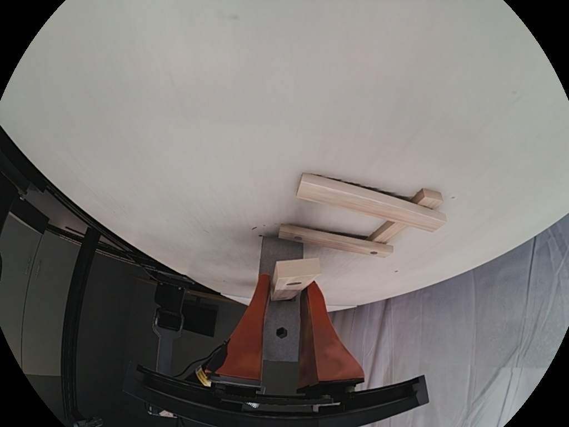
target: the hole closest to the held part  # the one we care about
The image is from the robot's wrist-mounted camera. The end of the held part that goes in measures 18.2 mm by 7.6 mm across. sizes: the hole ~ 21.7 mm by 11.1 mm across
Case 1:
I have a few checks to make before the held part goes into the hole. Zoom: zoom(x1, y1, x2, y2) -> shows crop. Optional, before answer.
zoom(240, 260, 340, 360)
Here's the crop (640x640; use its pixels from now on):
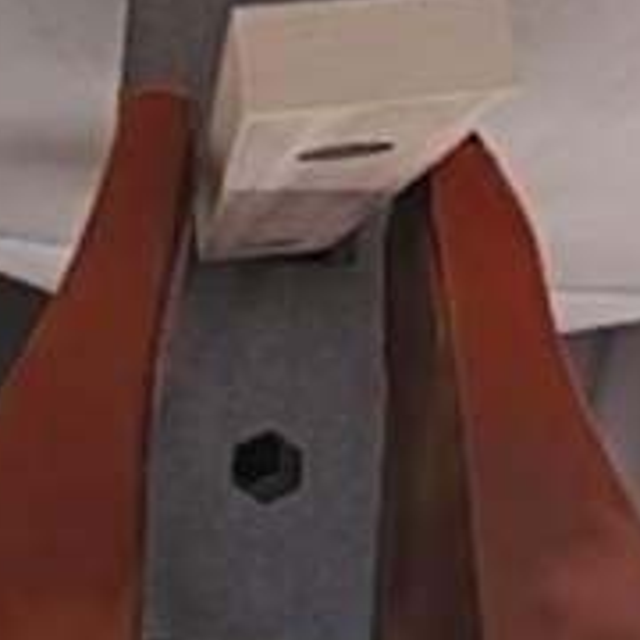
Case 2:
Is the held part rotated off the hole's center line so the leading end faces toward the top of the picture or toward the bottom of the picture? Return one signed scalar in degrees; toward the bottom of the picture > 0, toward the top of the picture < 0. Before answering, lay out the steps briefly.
Leading end at (260, 230)
50 mm back along its center line: (291, 181)
If it were straight, that would be at (299, 186)
The difference has a component of 4.4 px toward the top of the picture
At about 9.24 px/mm, that's 4.4 / 9.24 = 0.5 mm
Its tail end leans asin(0.5 / 50) = 1° that way, so its leading end points toward the bottom of the picture
Answer: 1
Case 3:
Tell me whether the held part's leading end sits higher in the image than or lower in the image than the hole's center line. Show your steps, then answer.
Leading end at (260, 230), hole at (284, 223)
Gap along the axis ≈ 3.6 mm
Pushed straight in, it lands at (258, 232)
Its miss has a component of 9.1 px toward the bottom of the picture
Scale that way ≈ 6.79 px/mm
Offset = 9.1 / 6.79 = 1.3 mm
Answer: lower
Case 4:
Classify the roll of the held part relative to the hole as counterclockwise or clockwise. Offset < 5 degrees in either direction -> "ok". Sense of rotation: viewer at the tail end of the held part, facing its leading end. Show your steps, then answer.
Across its leading end, its midline runs from (196, 235) to (324, 223)
Matched to the hole, that would run from (196, 224) to (324, 234)
So it's rolled about 10° counterclockwise
Answer: counterclockwise
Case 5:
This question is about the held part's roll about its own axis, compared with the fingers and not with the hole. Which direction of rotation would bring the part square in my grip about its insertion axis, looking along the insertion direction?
Clockwise
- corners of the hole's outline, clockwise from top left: (212, 179), (360, 191), (356, 266), (206, 255)
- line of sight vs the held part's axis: 7 degrees
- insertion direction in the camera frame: [-0.10, 0.46, 0.88]
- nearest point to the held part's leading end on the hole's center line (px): (286, 221)
